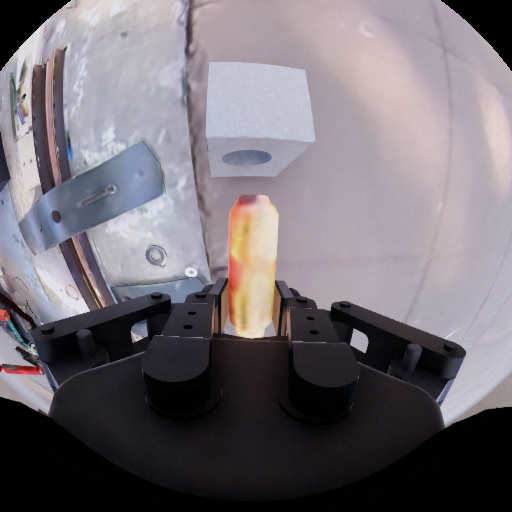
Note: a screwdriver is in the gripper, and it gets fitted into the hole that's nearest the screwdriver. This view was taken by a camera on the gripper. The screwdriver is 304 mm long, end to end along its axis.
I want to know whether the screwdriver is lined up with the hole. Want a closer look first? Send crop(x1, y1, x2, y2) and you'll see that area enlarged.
crop(120, 90, 370, 340)
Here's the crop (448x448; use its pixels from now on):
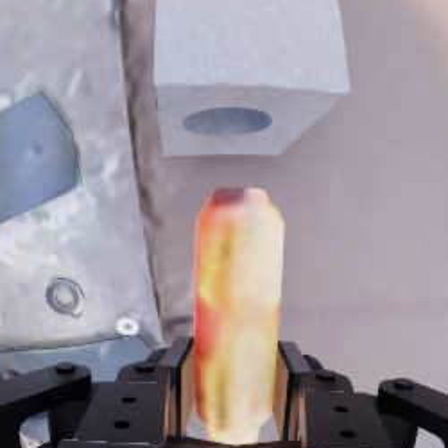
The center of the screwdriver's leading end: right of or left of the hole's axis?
Right
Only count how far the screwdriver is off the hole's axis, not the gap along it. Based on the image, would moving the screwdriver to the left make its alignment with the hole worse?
No
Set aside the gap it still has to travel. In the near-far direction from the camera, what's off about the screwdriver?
It's too near the camera.
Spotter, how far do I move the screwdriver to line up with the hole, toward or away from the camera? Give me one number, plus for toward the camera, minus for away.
-5.8 mm
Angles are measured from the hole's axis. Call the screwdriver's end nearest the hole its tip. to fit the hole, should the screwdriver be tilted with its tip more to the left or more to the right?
left
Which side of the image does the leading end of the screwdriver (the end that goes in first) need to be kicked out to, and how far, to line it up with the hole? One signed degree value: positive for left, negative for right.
4°
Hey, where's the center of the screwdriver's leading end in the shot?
(241, 191)
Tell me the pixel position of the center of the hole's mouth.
(227, 123)
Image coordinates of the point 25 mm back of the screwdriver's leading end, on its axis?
(237, 270)
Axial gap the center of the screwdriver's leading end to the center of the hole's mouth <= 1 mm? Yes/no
No
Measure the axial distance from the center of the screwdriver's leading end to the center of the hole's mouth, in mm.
25.0
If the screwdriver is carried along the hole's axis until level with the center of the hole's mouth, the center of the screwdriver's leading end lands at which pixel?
(238, 117)
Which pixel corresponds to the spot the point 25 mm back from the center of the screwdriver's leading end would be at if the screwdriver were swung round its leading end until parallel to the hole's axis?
(244, 270)
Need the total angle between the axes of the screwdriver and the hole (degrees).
4
